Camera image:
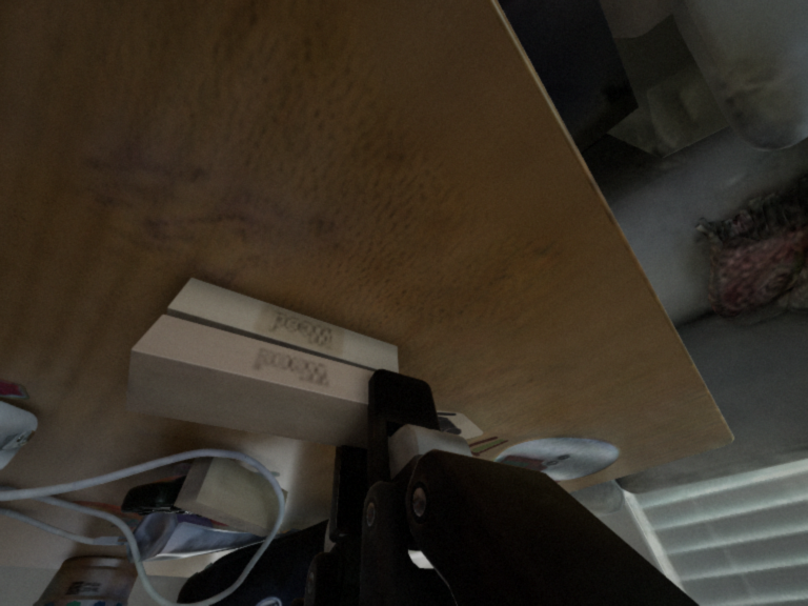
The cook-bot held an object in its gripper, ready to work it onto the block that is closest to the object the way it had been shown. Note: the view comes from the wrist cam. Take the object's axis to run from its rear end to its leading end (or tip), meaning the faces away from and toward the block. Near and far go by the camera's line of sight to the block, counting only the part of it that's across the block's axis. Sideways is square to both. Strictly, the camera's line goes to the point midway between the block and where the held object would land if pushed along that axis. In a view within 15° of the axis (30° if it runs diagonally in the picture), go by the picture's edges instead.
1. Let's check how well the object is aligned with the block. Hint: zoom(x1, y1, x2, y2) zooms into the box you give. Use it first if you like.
zoom(0, 120, 470, 590)
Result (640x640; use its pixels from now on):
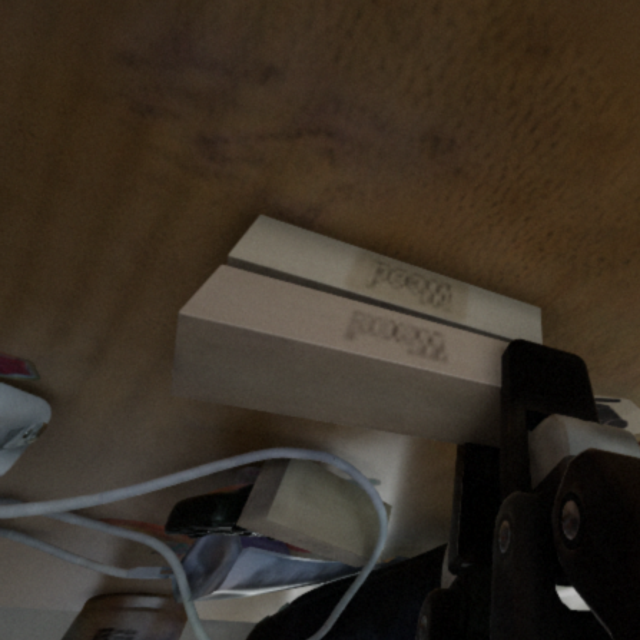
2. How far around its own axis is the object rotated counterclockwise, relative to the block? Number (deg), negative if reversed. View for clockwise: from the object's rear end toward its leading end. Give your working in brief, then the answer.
Across its leading end, its midline runs from [214, 304] to [525, 380]
Matched to the block, that would run from [215, 302] to [524, 381]
So it's rolled about 1° counterclockwise
=> 1
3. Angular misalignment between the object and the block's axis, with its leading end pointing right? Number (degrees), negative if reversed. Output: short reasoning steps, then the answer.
Leading end at [390, 347]
10 mm back along its center line: [382, 380]
If it were straight, that would be at [380, 383]
The difference has a component of 0.8 px right
At about 4.6 px/mm, that's 0.8 / 4.6 = 0.2 mm
Its rear end leans asin(0.2 / 10) = 1° that way, so its leading end points left
=> -1
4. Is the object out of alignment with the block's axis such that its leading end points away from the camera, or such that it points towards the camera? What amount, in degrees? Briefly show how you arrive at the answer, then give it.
If it were straight, the object would be seen about 56° from end-on
It's seen about 48° from end-on
Its rear end leans 56 - 48 = 8° towards the camera, so its leading end points away from the camera
=> Away, 8°
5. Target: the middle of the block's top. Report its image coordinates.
[391, 336]
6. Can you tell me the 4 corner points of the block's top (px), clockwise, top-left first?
[224, 253], [545, 347], [504, 392], [218, 323]
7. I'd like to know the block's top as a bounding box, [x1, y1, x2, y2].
[218, 253, 545, 392]
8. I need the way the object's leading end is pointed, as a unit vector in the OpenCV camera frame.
[-0.12, -0.56, 0.82]
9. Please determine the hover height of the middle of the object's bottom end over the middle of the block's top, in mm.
3.4 mm
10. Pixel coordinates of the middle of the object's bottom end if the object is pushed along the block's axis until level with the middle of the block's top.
[393, 336]
